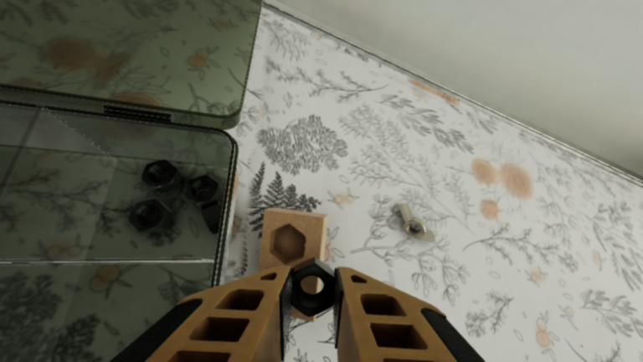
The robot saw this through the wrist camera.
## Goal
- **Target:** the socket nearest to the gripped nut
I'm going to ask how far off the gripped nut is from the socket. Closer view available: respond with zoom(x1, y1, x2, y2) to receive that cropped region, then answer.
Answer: zoom(240, 170, 410, 340)
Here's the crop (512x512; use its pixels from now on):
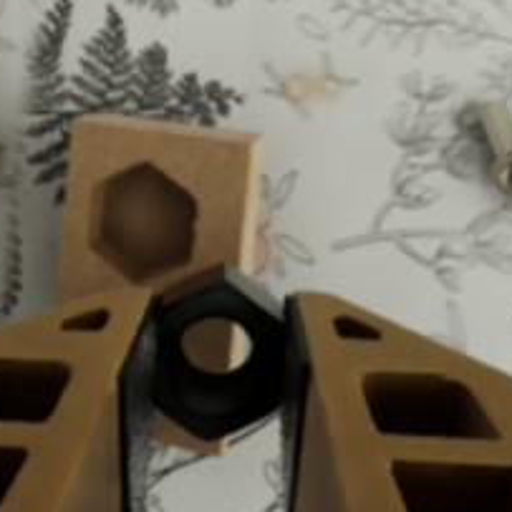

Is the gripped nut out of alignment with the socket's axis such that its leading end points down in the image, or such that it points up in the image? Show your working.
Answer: Leading end at [217, 332]
10 mm back along its center line: [215, 361]
If it were straight, that would be at [199, 367]
The difference has a component of 6.4 px up in the image
At about 8.08 px/mm, that's 6.4 / 8.08 = 0.8 mm
Its rear end leans asin(0.8 / 10) = 5° that way, so its leading end points down in the image
=> down

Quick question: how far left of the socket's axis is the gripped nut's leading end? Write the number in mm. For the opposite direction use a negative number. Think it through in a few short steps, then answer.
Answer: Leading end at [217, 332], socket at [140, 222]
Gap along the axis ≈ 21.2 mm
Pushed straight in, it lands at [246, 279]
Its miss has a component of 105.7 px right
Scale that way ≈ 5.61 px/mm
Offset = 105.7 / 5.61 = 18.8 mm
=> -18.8

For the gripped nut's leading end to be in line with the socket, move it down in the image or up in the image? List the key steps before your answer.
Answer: Leading end at [217, 332], socket at [140, 222]
Gap along the axis ≈ 21.2 mm
Pushed straight in, it lands at [246, 279]
Its miss has a component of 50.6 px down in the image
Scale that way ≈ 5.81 px/mm
Offset = 50.6 / 5.81 = 8.7 mm
=> up

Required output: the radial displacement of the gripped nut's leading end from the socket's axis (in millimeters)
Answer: 20.7 mm
